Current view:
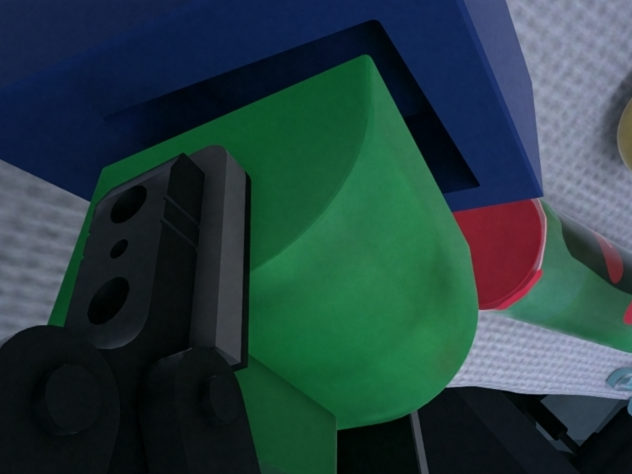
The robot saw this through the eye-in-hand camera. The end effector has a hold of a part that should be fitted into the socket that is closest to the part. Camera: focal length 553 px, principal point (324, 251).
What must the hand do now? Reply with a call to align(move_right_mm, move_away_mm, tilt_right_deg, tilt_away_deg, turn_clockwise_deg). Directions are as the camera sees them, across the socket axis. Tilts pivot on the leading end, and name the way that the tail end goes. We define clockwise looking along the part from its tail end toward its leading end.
align(0.8, -3.6, 0, 16, -1)

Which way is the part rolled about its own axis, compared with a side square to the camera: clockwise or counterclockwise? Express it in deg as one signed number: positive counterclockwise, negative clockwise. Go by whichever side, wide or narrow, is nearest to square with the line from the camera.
32

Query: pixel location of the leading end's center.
(299, 212)

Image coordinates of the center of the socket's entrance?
(307, 155)

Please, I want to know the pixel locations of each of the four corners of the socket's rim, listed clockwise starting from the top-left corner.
(100, 117), (377, 17), (481, 186), (270, 226)

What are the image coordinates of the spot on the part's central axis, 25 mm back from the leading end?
(294, 306)

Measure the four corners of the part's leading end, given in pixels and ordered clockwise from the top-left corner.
(99, 169), (368, 52), (470, 249), (260, 305)

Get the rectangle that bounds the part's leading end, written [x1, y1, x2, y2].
[99, 52, 470, 305]

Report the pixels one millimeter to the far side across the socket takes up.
2.2

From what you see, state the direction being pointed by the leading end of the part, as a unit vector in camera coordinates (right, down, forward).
[0.02, -0.81, 0.59]

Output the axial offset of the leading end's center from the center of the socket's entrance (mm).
13

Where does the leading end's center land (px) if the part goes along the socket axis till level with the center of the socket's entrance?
(303, 162)

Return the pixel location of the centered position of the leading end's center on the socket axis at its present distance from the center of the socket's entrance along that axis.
(303, 206)
